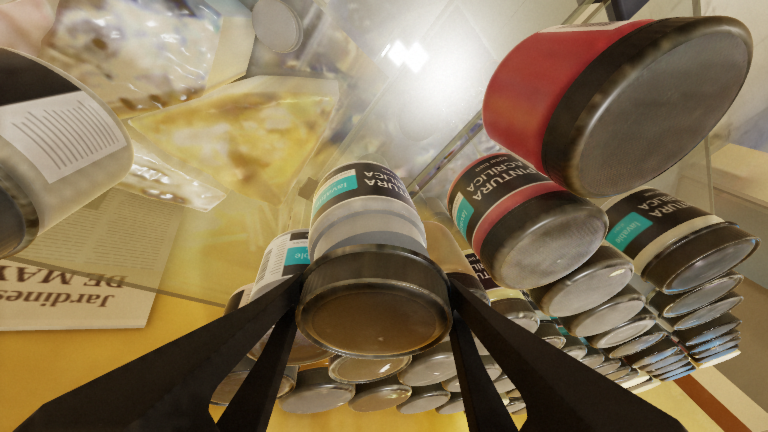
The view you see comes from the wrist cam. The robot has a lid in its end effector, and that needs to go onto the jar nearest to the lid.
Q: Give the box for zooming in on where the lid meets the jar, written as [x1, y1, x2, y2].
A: [260, 120, 510, 370]
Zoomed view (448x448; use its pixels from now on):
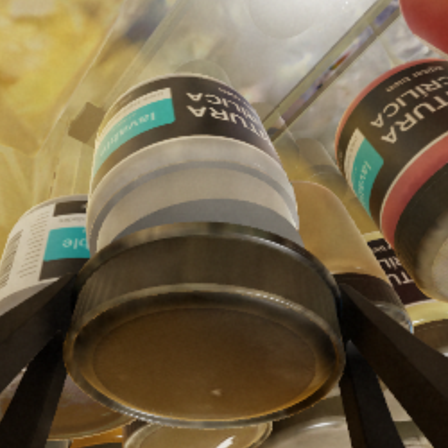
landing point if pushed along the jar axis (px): [201, 281]
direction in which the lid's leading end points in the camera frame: [0.01, -0.61, 0.79]
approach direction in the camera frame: [-0.17, -0.60, 0.78]
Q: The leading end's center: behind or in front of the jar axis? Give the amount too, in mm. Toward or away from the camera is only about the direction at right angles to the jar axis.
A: 1 mm behind
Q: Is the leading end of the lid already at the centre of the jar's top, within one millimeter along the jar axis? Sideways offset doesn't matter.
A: no
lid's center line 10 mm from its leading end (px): [205, 351]
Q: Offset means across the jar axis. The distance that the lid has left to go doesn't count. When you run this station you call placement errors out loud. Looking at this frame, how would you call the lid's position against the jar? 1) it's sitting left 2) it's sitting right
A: 1
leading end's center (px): [206, 316]
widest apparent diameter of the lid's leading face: 269 px
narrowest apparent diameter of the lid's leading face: 158 px
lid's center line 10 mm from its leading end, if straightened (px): [212, 350]
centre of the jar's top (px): [203, 278]
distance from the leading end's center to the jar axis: 1 mm
